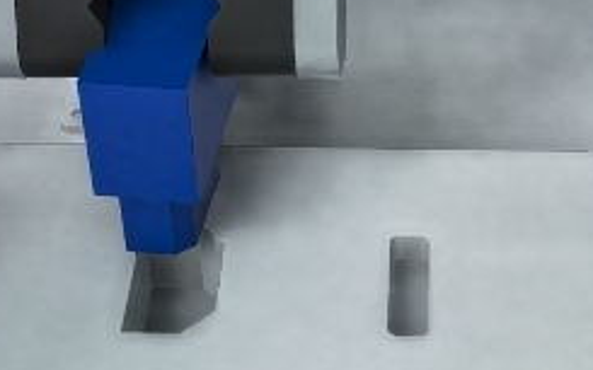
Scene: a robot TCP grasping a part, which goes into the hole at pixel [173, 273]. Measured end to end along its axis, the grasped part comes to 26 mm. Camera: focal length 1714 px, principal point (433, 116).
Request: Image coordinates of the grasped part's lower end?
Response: (176, 208)

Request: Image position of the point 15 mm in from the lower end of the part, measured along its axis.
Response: (164, 110)

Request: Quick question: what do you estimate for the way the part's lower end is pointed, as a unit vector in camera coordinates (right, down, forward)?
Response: [0.00, 0.79, 0.61]

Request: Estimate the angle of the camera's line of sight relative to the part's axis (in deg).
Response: 49.9

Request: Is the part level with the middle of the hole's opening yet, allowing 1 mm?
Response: yes

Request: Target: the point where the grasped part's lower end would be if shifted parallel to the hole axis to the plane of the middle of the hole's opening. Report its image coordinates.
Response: (176, 211)

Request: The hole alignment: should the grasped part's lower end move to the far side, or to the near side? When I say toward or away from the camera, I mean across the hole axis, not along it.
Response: near side

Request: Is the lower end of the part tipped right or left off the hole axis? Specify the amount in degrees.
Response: 0.8° right

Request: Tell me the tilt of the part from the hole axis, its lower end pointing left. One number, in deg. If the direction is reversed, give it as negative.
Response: -0.8
